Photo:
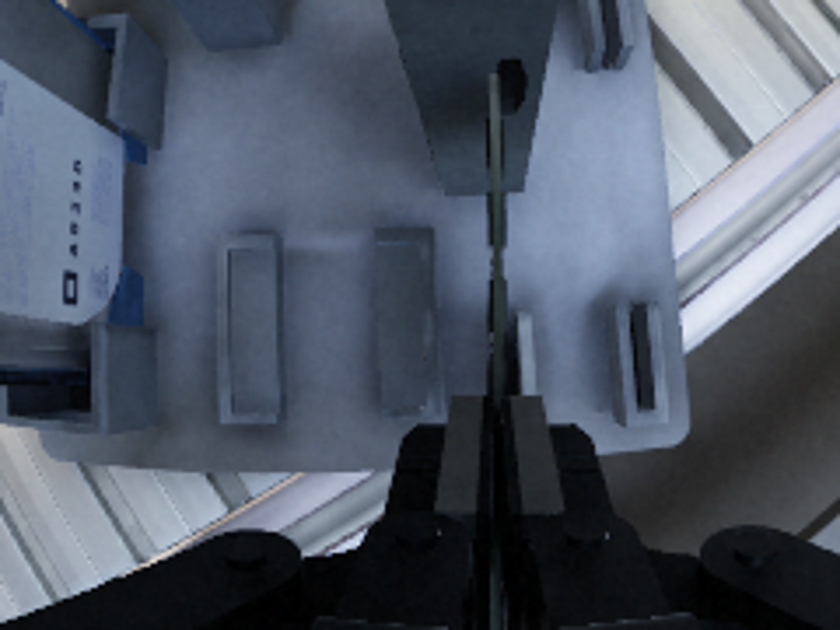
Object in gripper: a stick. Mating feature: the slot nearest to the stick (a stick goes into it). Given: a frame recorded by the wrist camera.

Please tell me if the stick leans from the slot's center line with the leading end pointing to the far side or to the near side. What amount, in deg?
Near side, 2°

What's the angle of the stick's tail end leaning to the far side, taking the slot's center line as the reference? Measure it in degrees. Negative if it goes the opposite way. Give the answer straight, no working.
2

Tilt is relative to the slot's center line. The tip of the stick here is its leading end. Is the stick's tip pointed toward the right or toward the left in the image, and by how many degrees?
Toward the right, 3°

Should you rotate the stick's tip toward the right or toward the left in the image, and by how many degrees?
Toward the left, 3°

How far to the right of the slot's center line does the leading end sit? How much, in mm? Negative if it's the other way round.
-3

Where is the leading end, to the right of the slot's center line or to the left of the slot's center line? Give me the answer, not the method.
Left

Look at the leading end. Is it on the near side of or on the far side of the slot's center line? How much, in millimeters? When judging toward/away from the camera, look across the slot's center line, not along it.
Near side, 1 mm
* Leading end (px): [493, 97]
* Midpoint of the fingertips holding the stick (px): [496, 466]
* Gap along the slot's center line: 2 mm
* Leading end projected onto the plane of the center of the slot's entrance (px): [493, 88]
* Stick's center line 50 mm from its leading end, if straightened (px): [510, 374]
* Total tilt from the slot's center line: 4°
